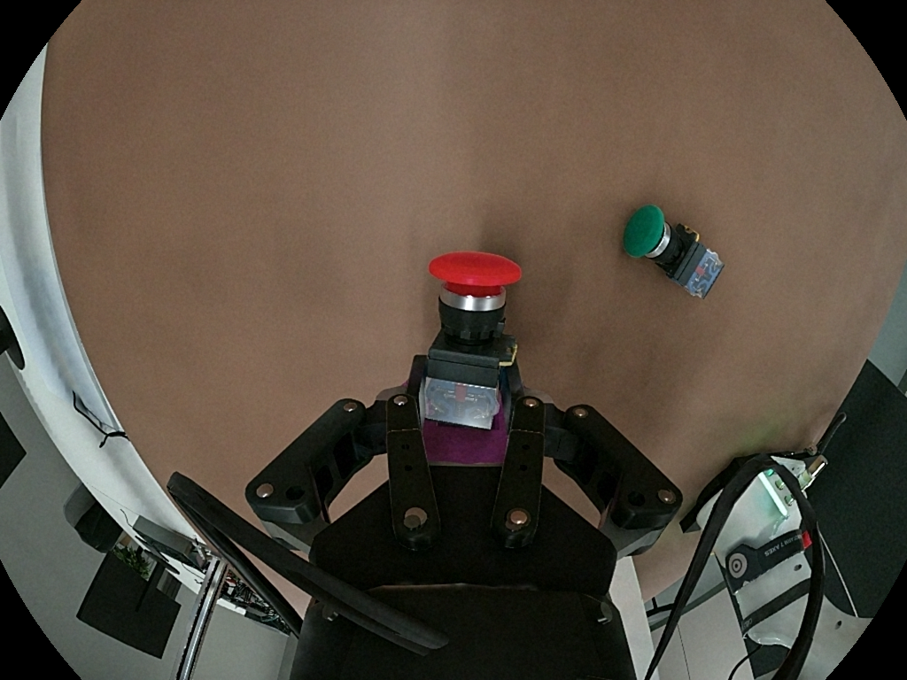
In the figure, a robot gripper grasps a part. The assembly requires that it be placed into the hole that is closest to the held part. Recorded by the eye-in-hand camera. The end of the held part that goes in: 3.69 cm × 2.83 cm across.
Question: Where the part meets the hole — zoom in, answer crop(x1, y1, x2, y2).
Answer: crop(270, 190, 670, 590)
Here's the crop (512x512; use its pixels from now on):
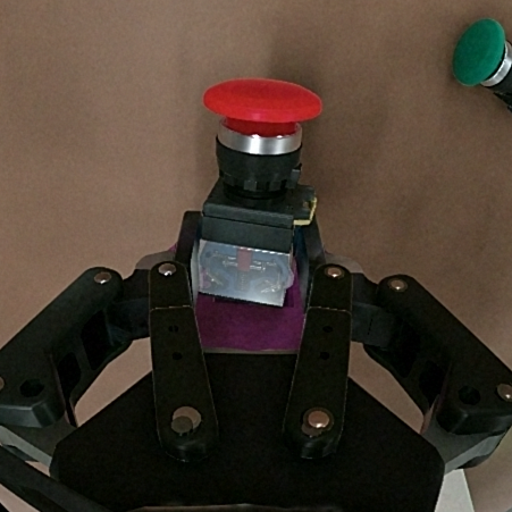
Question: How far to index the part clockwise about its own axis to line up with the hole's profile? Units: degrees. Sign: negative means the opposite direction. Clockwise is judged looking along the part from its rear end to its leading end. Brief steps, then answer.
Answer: Across its leading end, its midline runs from x=208, y=276 to x=285, y=289
Matched to the hole, that would run from x=206, y=280 to x=285, y=285
So it's rolled about 10° clockwise
Final answer: -10
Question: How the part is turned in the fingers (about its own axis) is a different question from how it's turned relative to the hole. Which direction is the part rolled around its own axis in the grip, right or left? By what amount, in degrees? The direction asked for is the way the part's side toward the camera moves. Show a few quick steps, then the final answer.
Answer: Across its leading end, its midline runs from x=208, y=276 to x=285, y=289
Square in the fingers, that would run from x=206, y=280 to x=285, y=284
So it's rolled about 10° left
Final answer: 10° left
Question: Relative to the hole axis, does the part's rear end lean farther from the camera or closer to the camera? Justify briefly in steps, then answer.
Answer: If it were straight, the part would be seen about 48° from end-on
It's seen about 52° from end-on
Its rear end leans 52 - 48 = 4° farther from the camera, so its leading end points closer to the camera
Final answer: Farther
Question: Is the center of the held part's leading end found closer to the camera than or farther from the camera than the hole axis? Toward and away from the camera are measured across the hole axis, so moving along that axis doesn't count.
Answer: Closer
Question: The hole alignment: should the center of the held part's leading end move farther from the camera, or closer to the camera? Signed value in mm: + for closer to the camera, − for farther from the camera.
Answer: -33.0
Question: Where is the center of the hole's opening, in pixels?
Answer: x=253, y=283
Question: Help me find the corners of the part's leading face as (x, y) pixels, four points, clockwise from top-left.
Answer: x=216, y=257, x=289, y=269, x=281, y=311, x=198, y=297
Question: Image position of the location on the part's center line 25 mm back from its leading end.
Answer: x=251, y=230
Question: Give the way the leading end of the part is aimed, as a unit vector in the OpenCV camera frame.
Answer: [-0.06, 0.89, 0.44]
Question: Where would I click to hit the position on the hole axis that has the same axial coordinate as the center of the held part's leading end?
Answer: x=259, y=236
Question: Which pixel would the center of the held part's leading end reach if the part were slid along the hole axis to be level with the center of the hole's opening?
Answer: x=241, y=331
